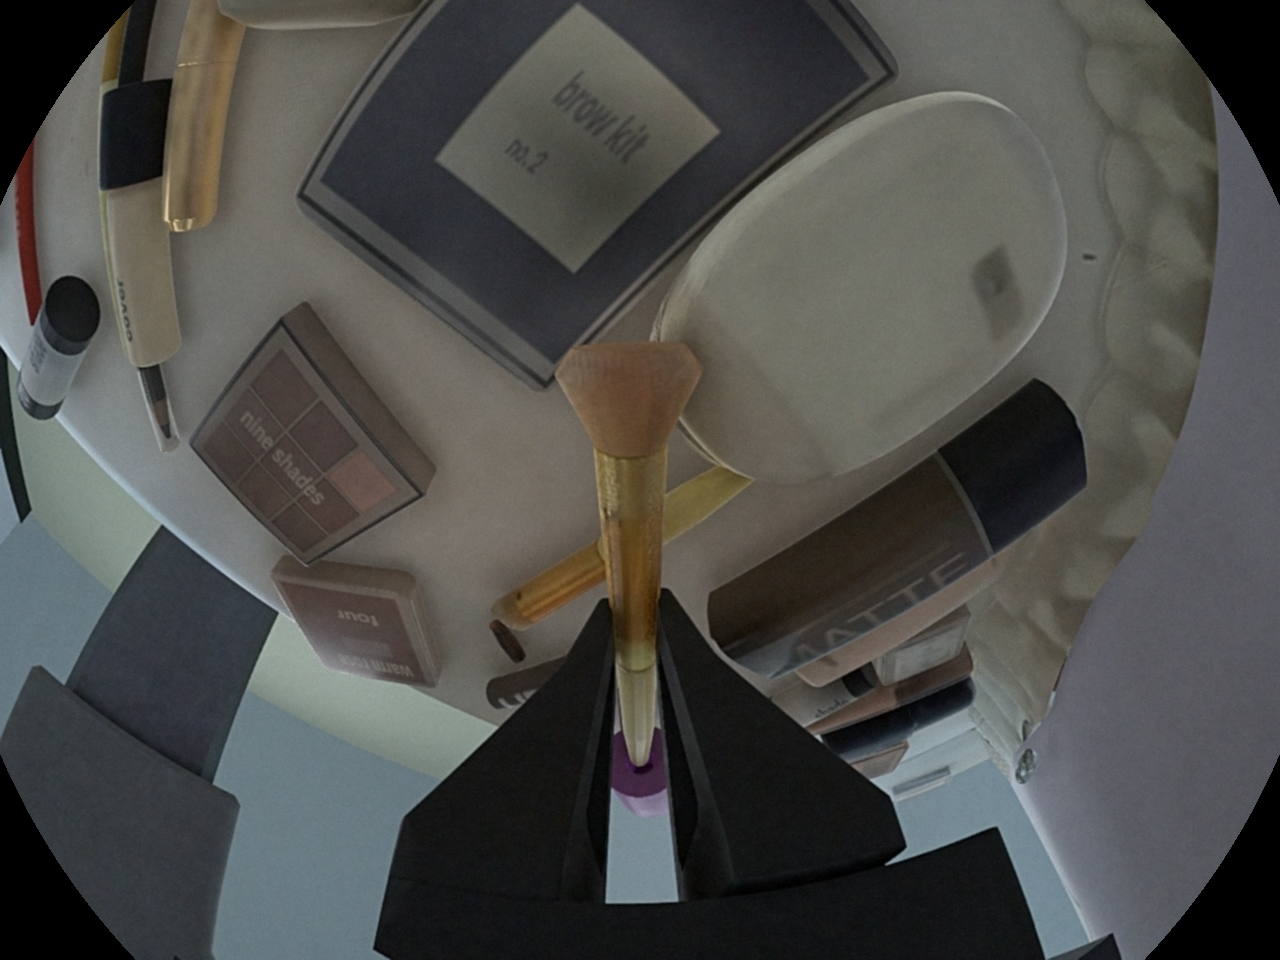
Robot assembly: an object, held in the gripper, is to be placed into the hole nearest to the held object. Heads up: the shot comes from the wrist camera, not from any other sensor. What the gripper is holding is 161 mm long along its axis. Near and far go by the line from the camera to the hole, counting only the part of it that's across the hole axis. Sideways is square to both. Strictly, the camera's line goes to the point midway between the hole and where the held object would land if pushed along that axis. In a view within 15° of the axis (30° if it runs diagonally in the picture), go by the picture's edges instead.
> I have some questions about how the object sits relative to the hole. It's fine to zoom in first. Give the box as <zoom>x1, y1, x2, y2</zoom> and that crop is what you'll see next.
<zoom>600, 710, 700, 810</zoom>
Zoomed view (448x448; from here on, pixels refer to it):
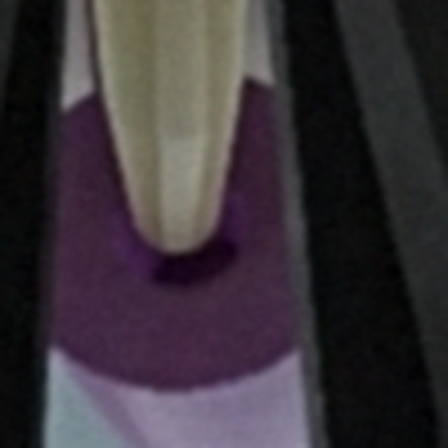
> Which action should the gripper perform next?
Swing the object's tail end 6° left, pivoting on its leading end. Then push it straight in.
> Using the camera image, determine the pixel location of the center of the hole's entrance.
[178, 223]
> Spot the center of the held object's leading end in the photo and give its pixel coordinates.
[176, 219]
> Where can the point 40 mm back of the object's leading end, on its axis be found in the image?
[161, 35]
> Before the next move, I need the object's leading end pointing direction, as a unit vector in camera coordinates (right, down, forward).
[0.03, 0.80, 0.59]
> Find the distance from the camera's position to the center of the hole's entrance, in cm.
20.1 cm
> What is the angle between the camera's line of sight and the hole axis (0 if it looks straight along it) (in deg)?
19°
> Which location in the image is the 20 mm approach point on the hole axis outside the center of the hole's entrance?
[148, 152]
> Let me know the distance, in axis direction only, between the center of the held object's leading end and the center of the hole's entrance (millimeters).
1.8 mm
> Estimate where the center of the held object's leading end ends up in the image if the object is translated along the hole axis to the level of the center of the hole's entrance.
[179, 225]
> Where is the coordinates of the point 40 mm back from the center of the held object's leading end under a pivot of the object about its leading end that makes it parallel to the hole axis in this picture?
[108, 56]
